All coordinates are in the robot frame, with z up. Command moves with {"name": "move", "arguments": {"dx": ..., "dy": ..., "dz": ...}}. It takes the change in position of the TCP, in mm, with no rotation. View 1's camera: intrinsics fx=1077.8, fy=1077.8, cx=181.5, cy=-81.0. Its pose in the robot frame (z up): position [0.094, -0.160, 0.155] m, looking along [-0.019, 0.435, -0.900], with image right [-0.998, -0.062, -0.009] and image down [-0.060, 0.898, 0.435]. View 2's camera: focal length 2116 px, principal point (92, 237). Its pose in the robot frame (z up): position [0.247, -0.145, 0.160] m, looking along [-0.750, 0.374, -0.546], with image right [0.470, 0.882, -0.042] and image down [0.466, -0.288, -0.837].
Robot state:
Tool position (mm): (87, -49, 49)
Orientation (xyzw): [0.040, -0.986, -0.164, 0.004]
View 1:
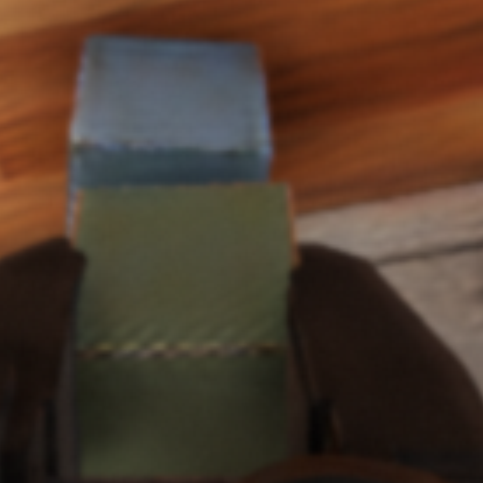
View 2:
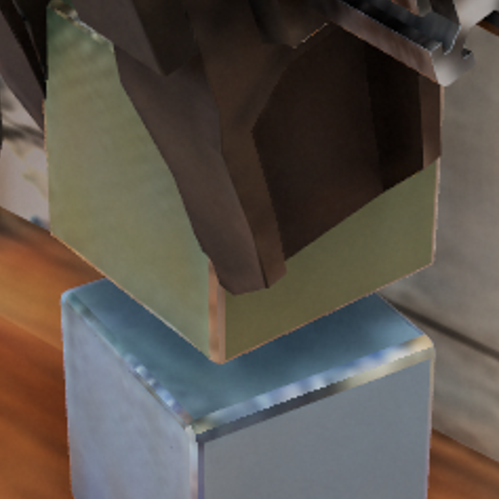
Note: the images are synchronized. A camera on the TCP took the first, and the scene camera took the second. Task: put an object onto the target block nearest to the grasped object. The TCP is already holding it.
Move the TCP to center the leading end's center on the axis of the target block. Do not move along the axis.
{"name": "move", "arguments": {"dx": 4, "dy": -2, "dz": 0}}

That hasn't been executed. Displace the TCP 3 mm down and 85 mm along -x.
{"name": "move", "arguments": {"dx": -85, "dy": 0, "dz": -3}}
